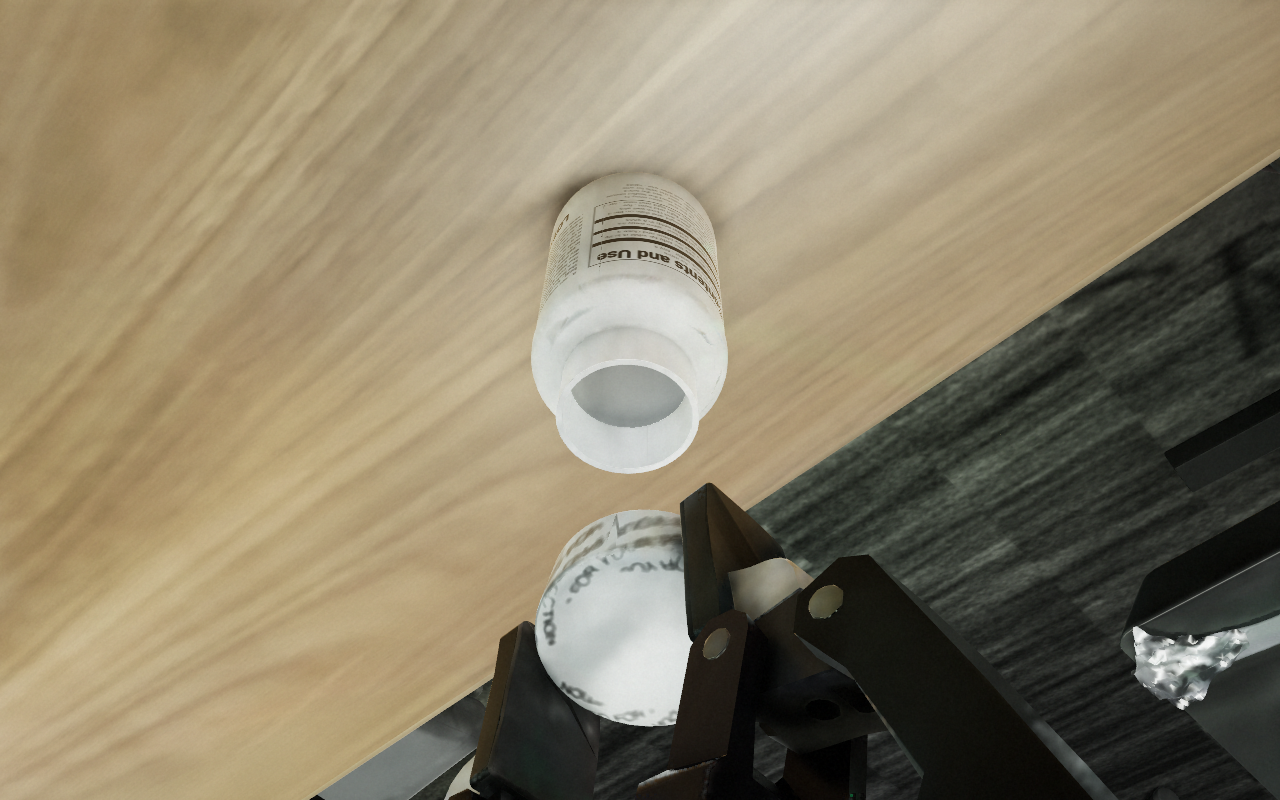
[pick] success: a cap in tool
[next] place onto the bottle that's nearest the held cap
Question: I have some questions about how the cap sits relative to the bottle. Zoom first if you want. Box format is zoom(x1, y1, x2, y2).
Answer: zoom(300, 180, 830, 710)
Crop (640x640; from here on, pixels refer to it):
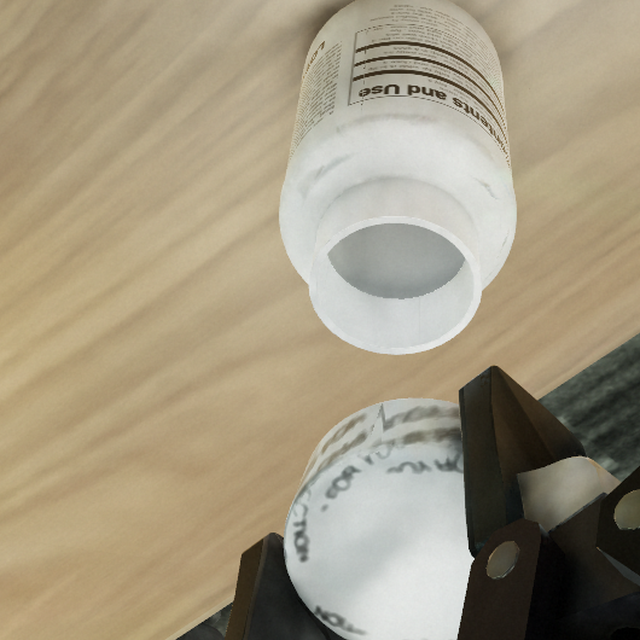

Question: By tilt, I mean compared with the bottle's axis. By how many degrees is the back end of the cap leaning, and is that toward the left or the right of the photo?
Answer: 6°, toward the left.

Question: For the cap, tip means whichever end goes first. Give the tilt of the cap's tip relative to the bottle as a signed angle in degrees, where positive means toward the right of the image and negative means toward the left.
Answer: +6°

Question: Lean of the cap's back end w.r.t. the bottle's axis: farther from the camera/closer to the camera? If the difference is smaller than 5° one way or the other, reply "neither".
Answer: Closer

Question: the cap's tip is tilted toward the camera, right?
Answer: no

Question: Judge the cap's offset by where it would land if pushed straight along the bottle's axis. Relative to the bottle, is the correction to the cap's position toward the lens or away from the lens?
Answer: Toward the lens

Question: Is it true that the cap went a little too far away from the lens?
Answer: Yes

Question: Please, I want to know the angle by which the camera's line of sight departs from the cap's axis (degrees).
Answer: 35

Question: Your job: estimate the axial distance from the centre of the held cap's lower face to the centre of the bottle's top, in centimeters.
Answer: 3.60

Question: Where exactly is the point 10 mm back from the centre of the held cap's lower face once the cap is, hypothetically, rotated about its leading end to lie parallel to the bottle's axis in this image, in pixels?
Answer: (424, 545)

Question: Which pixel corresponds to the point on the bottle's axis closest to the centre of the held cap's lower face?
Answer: (390, 429)

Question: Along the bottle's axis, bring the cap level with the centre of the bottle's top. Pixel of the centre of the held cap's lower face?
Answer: (424, 353)
